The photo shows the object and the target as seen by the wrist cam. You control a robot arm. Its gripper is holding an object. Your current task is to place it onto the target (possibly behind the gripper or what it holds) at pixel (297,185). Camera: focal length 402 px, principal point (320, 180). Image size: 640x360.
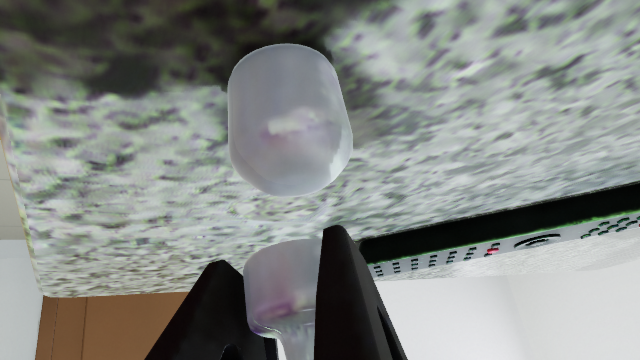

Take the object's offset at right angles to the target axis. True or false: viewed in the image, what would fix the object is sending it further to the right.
True
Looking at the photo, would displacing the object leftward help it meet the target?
No
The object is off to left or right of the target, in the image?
Left
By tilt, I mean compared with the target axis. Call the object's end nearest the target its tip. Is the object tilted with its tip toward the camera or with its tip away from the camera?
It's tilted 8° with its tip away from the camera.
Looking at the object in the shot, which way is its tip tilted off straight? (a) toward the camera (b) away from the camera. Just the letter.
b
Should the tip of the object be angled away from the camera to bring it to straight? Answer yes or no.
no
